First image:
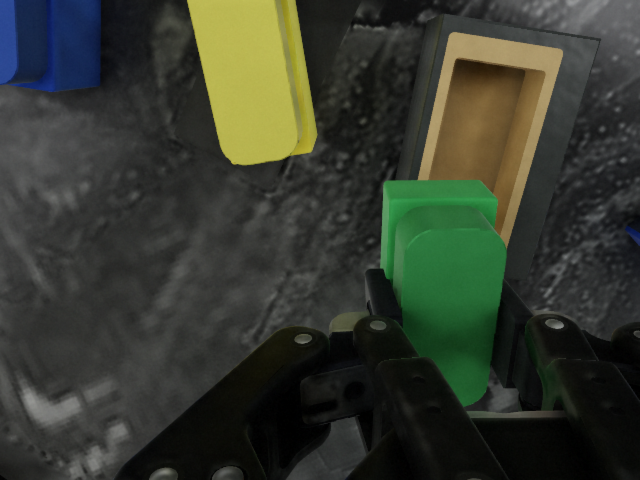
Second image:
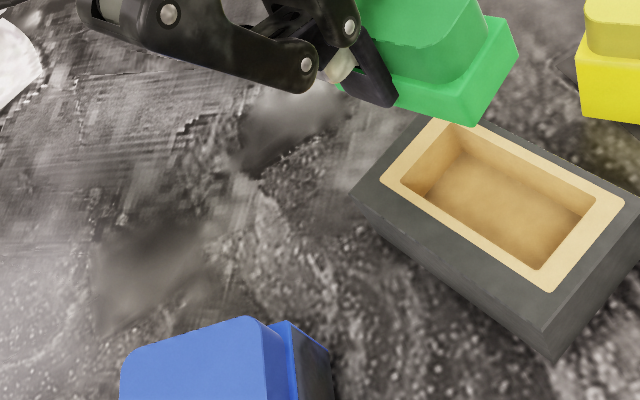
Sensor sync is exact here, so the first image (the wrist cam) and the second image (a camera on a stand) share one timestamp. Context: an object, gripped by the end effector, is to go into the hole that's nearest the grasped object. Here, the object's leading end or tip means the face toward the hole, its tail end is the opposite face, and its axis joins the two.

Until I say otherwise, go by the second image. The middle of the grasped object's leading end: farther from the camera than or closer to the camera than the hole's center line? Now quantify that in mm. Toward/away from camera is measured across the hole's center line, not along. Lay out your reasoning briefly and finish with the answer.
The second image: leading end at (421, 73), hole at (490, 189)
The first image: leading end at (425, 268), hole at (478, 154)
Let g be the gap along the axis, d the offset away from the second image's camera, and s the offset to the right in the second image
s ≈ -6.7 mm
In the second image it looks 48.0 mm out along the axis: 0.52 g + 0.85 d + 0.02 s = 48.0
In the first image it looks 40.2 mm across the axis (down is positive): 0.99 d - 0.12 s = 40.2
Solving: g = 27.5 mm, d = 39.8 mm
Answer: 39.8 mm farther
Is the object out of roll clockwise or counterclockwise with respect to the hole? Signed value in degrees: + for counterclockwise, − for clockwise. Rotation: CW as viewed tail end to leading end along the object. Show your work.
Across its leading end, its midline runs from (399, 107) to (443, 39)
Matched to the hole, that would run from (394, 105) to (448, 41)
So it's rolled about 9° counterclockwise
Answer: 9
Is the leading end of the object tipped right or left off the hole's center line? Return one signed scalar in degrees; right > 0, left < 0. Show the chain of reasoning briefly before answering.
Leading end at (421, 73)
30 mm back along its center line: (389, 16)
If it were straight, that would be at (396, 14)
The difference has a component of 7.3 px left
At about 3.15 px/mm, that's 7.3 / 3.15 = 2.3 mm
Its tail end leans asin(2.3 / 30) = 4° that way, so its leading end points right
Answer: 4
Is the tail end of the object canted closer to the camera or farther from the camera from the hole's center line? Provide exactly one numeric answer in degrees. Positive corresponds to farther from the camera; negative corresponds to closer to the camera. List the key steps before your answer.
If it were straight, the object would be seen about 43° from end-on
It's seen about 45° from end-on
Its tail end leans 45 - 43 = 2° farther from the camera, so its leading end points closer to the camera
Answer: 2
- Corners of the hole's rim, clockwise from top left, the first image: (455, 56), (546, 71), (498, 241), (417, 228)
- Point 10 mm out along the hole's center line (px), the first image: (485, 159)
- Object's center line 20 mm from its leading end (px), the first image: (437, 297)
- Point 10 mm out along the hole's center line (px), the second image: (484, 175)
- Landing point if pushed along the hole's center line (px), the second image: (440, 116)
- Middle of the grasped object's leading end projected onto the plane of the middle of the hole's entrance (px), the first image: (415, 241)
